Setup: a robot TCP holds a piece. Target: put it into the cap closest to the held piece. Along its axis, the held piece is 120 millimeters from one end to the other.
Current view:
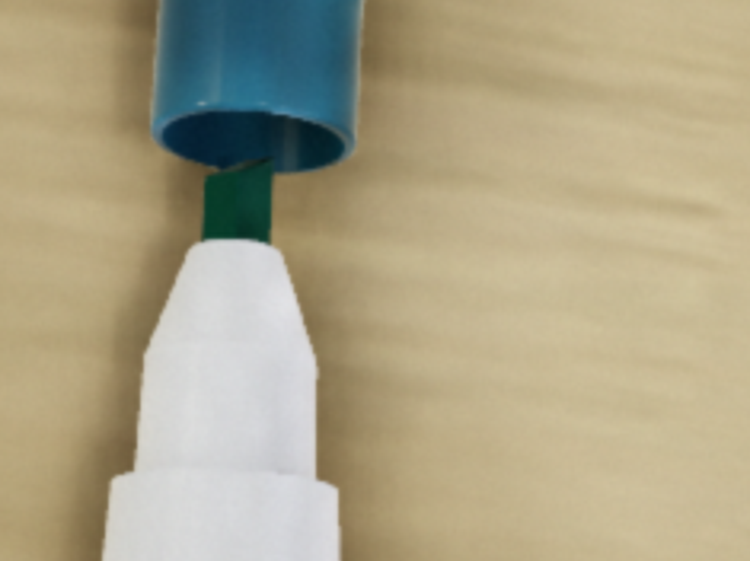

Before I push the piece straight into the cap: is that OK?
Yes. It's lined up and straight, so slide it straight in.
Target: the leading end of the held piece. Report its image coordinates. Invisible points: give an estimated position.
[247, 153]
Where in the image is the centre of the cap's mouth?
[253, 142]
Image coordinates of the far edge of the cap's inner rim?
[251, 172]
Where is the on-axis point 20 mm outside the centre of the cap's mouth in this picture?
[237, 418]
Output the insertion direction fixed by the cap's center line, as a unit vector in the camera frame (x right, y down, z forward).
[0.04, -0.99, 0.15]
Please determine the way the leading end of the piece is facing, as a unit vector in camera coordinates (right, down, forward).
[0.03, -0.99, 0.15]
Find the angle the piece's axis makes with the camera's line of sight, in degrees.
71 degrees
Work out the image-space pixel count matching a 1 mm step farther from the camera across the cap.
4.7
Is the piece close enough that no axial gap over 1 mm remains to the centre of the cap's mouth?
Yes
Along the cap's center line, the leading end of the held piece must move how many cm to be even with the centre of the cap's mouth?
0.0 cm
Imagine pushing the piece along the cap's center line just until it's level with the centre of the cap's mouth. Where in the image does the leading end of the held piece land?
[247, 150]
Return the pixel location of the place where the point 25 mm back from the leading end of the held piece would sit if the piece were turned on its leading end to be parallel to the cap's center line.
[228, 496]
